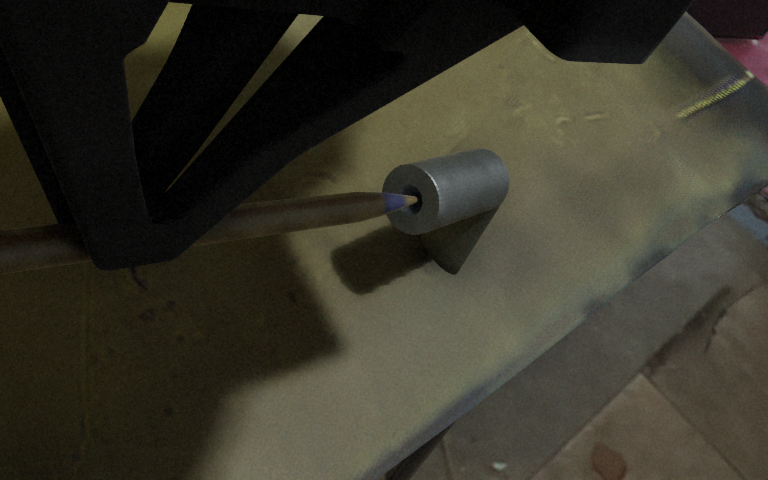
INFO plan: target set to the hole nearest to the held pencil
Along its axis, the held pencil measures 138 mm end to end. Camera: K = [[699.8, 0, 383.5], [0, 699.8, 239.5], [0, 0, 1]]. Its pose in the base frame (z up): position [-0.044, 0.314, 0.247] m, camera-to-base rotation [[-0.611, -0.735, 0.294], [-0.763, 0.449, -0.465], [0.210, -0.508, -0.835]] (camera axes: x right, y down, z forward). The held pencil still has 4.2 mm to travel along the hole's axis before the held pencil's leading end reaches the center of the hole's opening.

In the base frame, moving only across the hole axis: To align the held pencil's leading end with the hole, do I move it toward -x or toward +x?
+x

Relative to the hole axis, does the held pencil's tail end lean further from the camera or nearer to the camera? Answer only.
Further

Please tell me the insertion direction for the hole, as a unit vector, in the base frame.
[0.00, -0.92, -0.40]

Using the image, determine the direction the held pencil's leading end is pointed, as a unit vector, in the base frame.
[-0.16, -0.93, -0.34]

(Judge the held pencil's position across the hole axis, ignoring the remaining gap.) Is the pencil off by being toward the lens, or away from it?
Toward the lens, 5 mm.

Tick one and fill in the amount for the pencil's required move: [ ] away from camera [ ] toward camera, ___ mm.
Away from camera, 5 mm
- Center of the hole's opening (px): (409, 200)
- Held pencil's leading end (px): (415, 199)
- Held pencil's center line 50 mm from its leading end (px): (238, 222)
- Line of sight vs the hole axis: 38°
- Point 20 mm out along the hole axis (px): (359, 214)
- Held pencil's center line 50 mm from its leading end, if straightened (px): (264, 242)
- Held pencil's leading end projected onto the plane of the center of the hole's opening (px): (424, 196)
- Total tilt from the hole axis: 10°
